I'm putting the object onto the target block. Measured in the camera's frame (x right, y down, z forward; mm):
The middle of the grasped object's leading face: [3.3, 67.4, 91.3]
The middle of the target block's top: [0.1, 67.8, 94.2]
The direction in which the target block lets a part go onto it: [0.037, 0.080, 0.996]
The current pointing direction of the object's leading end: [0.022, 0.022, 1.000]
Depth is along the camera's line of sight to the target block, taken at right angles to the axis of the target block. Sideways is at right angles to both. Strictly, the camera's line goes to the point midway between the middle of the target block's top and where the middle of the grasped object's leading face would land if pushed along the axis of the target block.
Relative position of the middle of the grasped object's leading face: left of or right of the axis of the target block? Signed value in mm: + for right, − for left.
3.3

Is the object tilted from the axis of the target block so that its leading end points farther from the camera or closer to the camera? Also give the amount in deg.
3° closer

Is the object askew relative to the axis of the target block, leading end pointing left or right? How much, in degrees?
1° left

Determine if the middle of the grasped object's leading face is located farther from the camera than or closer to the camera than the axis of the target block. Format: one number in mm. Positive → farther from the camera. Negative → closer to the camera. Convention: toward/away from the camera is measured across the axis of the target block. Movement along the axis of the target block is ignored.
-0.3
